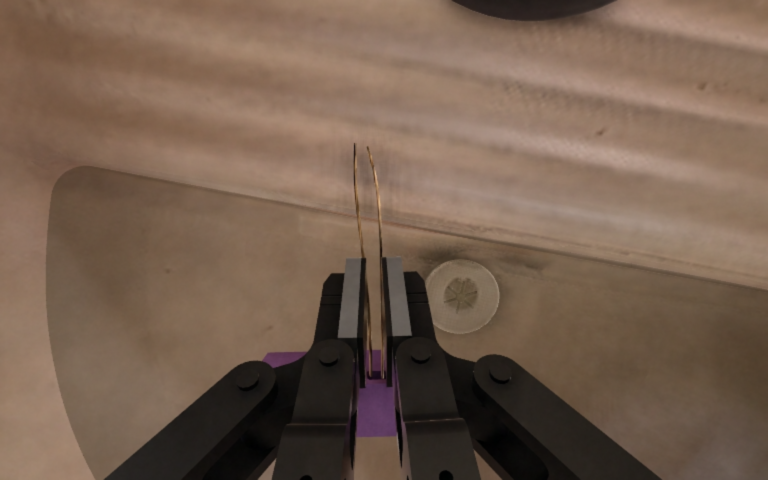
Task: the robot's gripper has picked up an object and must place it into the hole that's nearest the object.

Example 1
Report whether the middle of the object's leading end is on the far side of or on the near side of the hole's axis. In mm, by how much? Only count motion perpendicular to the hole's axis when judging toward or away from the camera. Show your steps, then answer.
Leading end at (376, 376), hole at (377, 375)
Gap along the axis ≈ 0.9 mm
Pushed straight in, it lands at (376, 378)
Its miss has a component of 3.5 px to the near side
Scale that way ≈ 1.33 px/mm
Offset = 3.5 / 1.33 = 2.6 mm
Answer: 2.6 mm to the near side
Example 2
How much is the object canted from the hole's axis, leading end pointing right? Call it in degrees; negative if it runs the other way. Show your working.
Leading end at (376, 376)
50 mm back along its center line: (369, 243)
If it were straight, that would be at (371, 243)
The difference has a component of 2.2 px left
At about 2.83 px/mm, that's 2.2 / 2.83 = 0.8 mm
Its back end leans asin(0.8 / 50) = 1° that way, so its leading end points right
Answer: 1
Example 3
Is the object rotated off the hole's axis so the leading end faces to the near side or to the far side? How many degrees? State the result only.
1° to the near side
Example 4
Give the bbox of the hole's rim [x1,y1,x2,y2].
[366, 370, 387, 379]
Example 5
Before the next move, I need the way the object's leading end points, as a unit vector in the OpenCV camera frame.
[0.05, 0.99, 0.13]
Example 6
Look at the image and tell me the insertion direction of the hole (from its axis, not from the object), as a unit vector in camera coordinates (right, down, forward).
[0.03, 0.99, 0.15]
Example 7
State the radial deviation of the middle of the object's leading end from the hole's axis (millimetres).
2.6
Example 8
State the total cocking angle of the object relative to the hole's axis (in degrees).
2
